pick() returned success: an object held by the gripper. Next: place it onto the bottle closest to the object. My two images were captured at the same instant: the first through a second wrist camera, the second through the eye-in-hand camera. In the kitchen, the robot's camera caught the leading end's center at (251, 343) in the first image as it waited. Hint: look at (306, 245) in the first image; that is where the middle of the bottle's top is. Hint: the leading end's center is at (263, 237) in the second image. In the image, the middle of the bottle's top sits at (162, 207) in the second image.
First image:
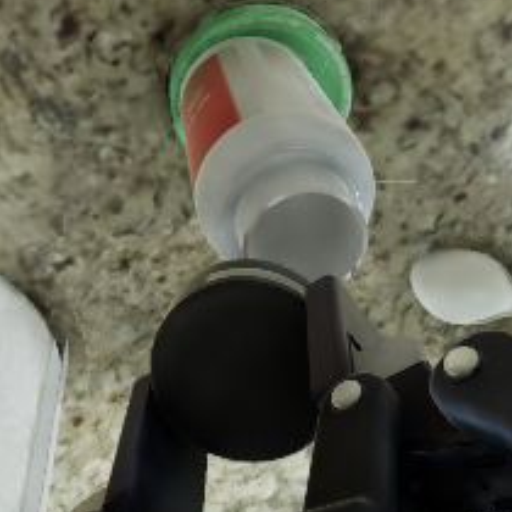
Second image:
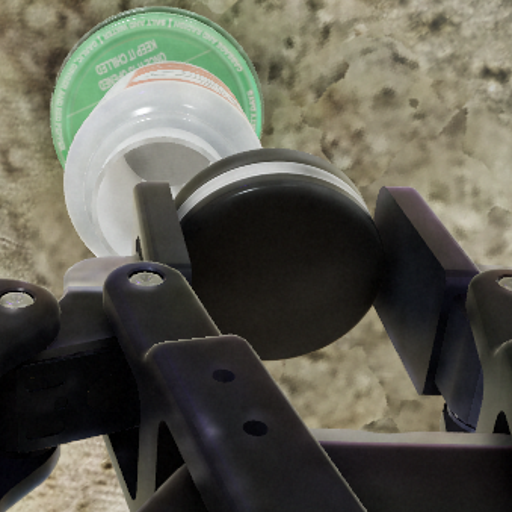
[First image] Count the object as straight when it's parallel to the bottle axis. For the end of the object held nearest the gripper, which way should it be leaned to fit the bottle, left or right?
right
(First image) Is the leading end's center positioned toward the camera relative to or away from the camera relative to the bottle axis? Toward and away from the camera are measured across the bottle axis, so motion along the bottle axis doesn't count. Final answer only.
Away
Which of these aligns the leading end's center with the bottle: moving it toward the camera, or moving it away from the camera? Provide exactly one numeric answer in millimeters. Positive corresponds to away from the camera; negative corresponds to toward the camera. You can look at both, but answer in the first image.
-6
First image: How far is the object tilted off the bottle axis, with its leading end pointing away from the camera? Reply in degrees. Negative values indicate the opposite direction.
15.7
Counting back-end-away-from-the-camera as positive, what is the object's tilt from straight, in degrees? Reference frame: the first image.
-15.7 degrees
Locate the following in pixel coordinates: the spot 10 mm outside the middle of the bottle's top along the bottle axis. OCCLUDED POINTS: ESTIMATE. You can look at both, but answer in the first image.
(315, 268)
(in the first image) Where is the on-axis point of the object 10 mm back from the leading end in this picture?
(247, 366)
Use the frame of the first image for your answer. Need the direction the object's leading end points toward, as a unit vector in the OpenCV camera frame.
[0.12, -0.17, 0.98]
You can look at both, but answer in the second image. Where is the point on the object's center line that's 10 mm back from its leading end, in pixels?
(270, 267)
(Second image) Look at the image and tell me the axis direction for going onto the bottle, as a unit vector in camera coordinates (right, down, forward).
[0.11, -0.24, 0.97]
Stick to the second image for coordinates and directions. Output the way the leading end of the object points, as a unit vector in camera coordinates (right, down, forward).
[0.03, -0.53, 0.85]
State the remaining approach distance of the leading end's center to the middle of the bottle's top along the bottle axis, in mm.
21 mm
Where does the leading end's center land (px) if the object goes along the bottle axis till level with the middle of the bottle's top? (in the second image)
(254, 212)
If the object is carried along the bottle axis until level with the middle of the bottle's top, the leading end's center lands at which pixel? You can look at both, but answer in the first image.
(238, 287)
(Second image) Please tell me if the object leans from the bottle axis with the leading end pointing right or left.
Left
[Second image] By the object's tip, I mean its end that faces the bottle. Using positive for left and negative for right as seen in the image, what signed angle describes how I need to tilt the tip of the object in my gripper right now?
-4.0°
